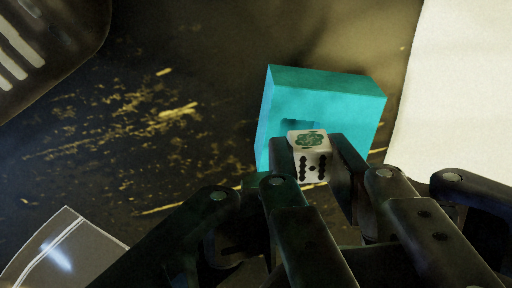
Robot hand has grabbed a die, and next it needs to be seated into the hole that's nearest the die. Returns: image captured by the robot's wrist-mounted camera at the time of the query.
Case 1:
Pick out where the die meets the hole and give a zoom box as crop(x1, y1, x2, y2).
crop(240, 80, 350, 190)
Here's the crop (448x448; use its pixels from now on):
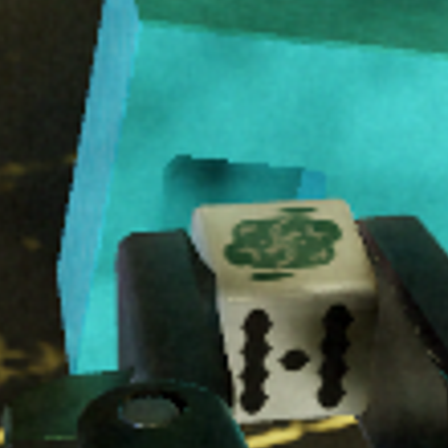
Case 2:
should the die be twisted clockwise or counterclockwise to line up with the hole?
clockwise
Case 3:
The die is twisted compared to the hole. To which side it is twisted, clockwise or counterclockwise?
Counterclockwise
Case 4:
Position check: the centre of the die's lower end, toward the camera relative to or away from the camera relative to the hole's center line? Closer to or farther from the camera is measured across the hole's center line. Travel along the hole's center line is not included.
toward
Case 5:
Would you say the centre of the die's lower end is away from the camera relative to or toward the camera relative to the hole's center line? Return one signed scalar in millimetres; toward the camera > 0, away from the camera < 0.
+2.6
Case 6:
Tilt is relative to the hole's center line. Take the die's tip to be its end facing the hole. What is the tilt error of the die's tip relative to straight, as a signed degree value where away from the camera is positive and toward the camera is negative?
-3°
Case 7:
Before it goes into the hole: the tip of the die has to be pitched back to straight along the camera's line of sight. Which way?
Away from the lens
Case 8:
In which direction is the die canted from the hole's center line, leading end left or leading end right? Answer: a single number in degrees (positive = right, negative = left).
0
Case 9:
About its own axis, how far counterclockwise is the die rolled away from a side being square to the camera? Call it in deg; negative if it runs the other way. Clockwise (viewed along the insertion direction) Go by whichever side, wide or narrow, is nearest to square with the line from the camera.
-18
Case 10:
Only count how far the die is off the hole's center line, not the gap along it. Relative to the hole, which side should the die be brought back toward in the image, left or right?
Left
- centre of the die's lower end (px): x=264, y=262
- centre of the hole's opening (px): x=233, y=234
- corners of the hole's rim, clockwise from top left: x=168, y=154, x=331, y=171, x=295, y=310, x=138, y=296
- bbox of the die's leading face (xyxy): [184, 192, 348, 329]
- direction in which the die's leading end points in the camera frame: [-0.09, -0.56, 0.82]
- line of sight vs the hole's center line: 32°
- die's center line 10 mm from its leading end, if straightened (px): x=282, y=316
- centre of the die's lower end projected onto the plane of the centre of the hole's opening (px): x=247, y=208
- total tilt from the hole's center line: 3°
